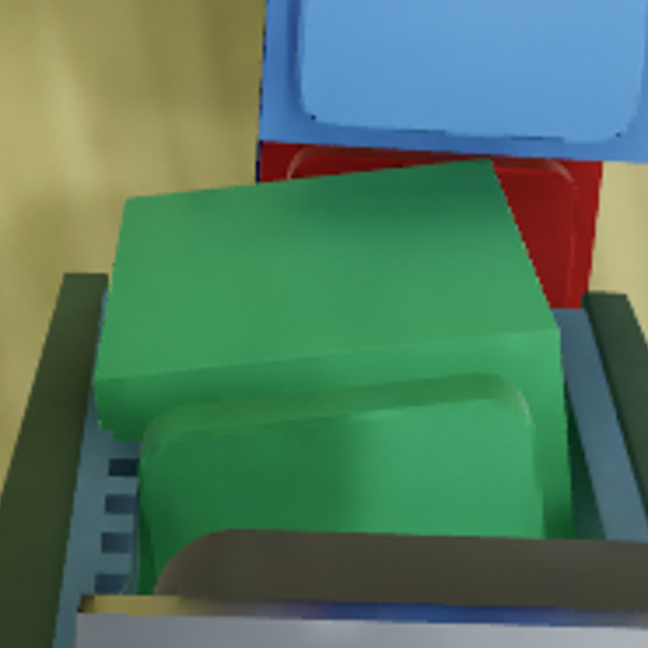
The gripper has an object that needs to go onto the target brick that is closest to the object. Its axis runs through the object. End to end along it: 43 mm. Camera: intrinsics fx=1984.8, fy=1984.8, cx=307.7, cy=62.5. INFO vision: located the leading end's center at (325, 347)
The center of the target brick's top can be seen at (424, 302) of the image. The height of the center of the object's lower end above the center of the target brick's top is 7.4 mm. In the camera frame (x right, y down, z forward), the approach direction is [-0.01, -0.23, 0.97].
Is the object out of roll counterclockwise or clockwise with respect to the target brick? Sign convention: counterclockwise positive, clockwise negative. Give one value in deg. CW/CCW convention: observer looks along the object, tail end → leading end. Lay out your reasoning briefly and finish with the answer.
Across its leading end, its midline runs from (146, 367) to (504, 327)
Matched to the target brick, that would run from (145, 336) to (504, 357)
So it's rolled about 10° counterclockwise
Final answer: 10

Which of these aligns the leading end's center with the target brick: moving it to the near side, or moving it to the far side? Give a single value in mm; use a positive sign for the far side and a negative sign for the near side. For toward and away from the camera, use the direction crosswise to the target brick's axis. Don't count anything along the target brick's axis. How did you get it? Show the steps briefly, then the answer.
Leading end at (325, 347), target brick at (424, 302)
Gap along the axis ≈ 7.4 mm
Pushed straight on, it lands at (324, 317)
Its miss has a component of 2.3 px to the far side
Scale that way ≈ 10.2 px/mm
Offset = 2.3 / 10.2 = 0.2 mm
Final answer: -0.2

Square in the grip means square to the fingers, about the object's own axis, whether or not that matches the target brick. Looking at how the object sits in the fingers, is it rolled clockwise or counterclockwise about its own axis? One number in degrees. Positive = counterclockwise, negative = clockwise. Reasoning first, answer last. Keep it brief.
Across its leading end, its midline runs from (146, 367) to (504, 327)
Square in the fingers, that would run from (145, 341) to (504, 353)
So it's rolled about 9° counterclockwise
Final answer: 9

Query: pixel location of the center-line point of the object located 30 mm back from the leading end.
(342, 506)

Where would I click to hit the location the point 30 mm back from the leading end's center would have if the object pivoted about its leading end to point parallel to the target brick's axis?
(334, 496)

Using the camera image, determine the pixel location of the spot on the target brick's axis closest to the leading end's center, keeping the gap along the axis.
(430, 331)
